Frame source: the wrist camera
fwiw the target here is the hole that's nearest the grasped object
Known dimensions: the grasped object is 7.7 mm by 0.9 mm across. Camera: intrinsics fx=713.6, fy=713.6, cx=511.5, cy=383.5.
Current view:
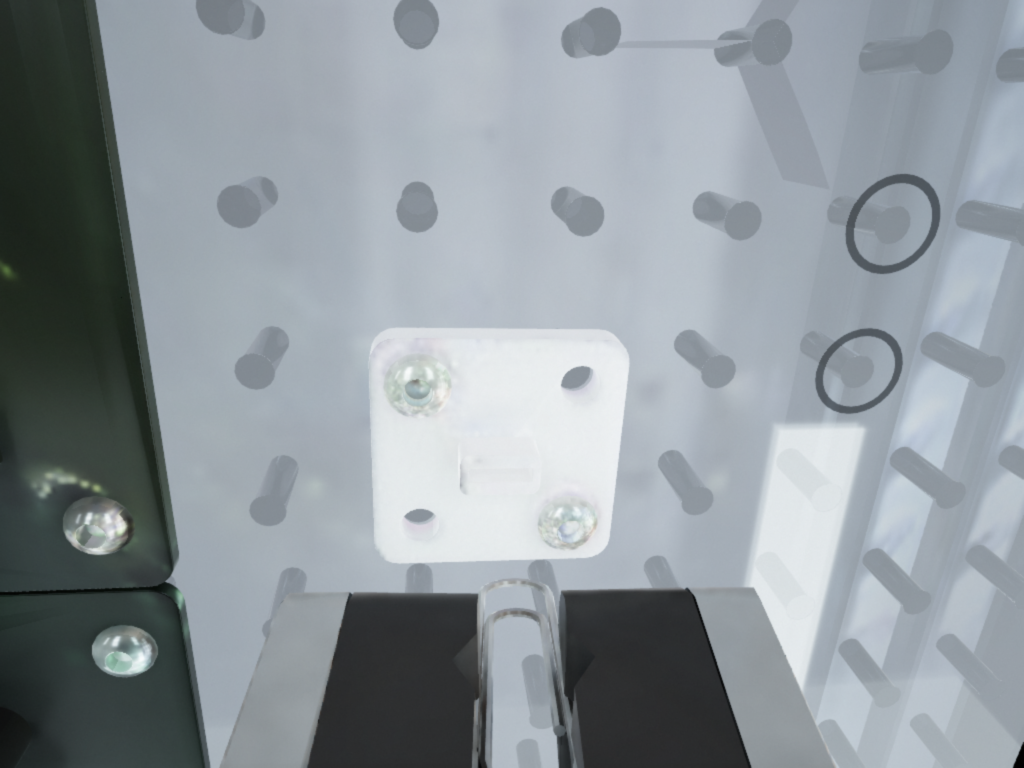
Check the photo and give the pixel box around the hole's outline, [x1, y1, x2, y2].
[469, 468, 532, 482]
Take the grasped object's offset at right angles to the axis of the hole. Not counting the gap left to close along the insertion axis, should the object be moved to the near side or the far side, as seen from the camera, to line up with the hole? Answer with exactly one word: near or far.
far
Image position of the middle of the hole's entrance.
(500, 475)
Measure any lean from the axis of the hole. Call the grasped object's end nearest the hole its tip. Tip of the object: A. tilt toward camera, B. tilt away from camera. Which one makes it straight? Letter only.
A
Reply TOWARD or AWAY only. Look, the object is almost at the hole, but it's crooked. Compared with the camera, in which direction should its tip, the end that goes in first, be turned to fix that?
TOWARD
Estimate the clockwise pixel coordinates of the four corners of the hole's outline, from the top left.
(469, 469), (532, 468), (532, 481), (469, 482)
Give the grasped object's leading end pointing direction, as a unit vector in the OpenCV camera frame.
[-0.02, -0.10, 0.99]
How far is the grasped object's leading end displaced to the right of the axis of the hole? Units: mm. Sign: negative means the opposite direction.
-1.0
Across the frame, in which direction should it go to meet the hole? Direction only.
right
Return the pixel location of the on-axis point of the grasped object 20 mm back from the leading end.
(519, 675)
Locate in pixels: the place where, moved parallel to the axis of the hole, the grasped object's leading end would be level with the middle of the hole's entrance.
(487, 442)
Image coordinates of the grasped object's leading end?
(514, 580)
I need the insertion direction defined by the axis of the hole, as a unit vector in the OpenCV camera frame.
[-0.12, -0.37, 0.92]
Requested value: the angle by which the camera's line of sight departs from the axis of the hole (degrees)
30
